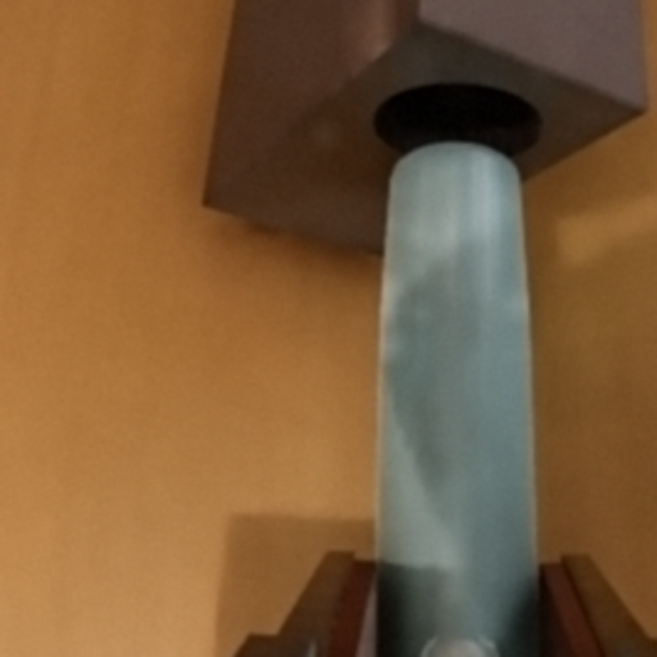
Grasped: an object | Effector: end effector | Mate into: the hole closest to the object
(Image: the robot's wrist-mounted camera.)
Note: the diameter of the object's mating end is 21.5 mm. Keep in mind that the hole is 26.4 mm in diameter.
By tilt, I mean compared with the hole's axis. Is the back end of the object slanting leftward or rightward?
It slants rightward.
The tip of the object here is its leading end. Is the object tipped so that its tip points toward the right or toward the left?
Its tip points toward the left.
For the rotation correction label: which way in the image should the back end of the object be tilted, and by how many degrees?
Left, 2°
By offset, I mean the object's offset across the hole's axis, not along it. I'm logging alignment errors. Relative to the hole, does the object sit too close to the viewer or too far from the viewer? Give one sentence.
It sits too far from the viewer.
